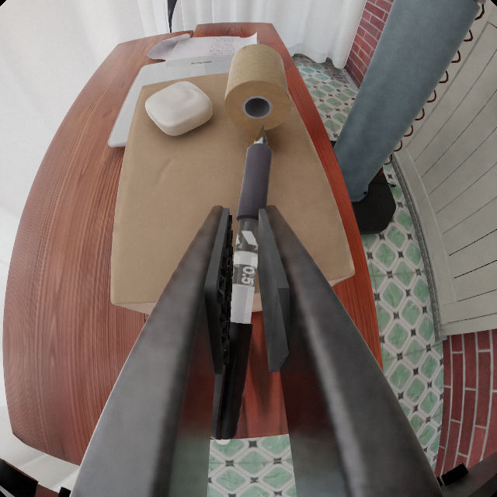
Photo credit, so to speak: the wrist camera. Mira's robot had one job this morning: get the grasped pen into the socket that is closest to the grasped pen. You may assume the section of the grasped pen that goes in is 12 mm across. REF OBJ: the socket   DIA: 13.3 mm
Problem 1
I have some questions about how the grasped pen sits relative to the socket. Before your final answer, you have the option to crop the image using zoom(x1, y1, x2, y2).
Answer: zoom(200, 100, 330, 230)
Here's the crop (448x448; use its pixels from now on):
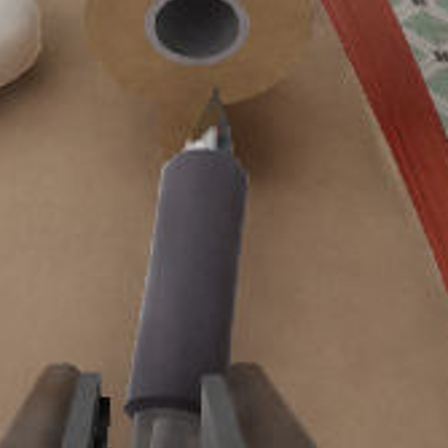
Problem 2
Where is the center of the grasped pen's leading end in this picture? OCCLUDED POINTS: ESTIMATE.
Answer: (217, 89)
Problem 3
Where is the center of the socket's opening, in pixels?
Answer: (197, 26)
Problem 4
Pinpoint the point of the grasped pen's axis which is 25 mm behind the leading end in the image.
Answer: (199, 224)
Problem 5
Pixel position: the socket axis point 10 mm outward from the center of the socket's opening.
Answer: (196, 64)
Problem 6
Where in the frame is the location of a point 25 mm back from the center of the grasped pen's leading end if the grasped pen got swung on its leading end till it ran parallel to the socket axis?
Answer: (219, 213)
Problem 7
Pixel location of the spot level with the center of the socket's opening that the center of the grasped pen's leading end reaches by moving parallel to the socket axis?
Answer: (215, 35)
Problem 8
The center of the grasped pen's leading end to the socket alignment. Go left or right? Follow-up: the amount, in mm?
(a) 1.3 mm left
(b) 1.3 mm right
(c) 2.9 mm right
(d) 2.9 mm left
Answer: d
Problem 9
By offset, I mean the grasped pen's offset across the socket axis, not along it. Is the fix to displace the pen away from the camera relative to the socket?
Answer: No
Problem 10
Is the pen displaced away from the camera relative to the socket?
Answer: Yes
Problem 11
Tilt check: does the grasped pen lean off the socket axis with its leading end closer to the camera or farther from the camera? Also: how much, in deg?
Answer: 6° closer
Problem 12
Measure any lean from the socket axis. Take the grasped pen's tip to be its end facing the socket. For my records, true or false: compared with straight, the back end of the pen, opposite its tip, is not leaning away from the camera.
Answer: False
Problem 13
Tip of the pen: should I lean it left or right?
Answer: Left.
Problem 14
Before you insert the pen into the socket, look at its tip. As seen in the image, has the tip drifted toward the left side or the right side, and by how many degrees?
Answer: The right side, 6 degrees
